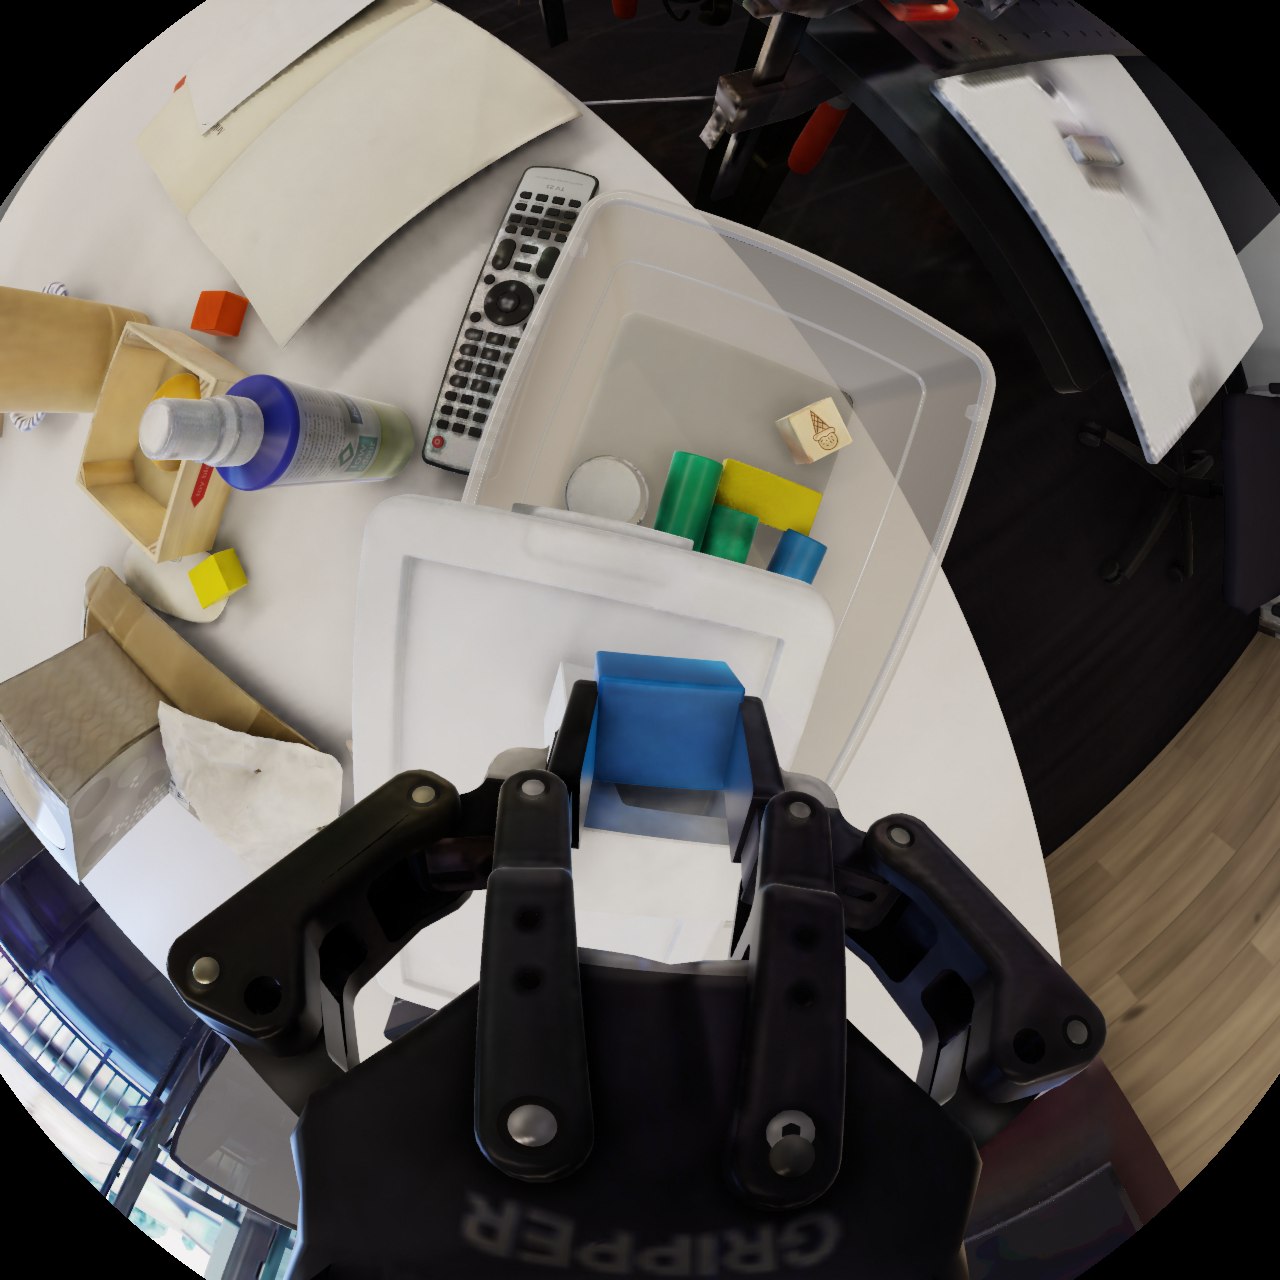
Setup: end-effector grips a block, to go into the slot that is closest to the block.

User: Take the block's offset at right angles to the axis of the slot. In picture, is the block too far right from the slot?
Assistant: No

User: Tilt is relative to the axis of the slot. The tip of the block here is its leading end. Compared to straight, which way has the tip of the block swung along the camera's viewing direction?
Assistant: Away from the camera

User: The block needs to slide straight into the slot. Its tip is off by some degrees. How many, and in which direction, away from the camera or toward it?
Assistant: 6 degrees, away from the camera.

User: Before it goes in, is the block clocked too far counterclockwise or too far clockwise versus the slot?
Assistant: clockwise

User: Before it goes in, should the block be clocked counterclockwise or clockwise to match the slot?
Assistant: counterclockwise

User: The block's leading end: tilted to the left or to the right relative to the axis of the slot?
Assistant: Right

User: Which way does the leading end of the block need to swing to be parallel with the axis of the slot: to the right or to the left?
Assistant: Left

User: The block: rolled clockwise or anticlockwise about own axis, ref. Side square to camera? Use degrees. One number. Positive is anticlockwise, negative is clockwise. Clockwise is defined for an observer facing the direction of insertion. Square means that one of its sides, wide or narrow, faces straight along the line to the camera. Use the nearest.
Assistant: 6
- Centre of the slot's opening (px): [676, 793]
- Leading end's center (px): [653, 770]
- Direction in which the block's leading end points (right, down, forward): [-0.10, 0.94, 0.34]
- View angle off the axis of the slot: 60°
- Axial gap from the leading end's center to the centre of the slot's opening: 4.9 mm
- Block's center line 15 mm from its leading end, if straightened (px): [672, 722]
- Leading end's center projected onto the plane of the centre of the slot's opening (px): [647, 784]
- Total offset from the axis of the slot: 8.1 mm
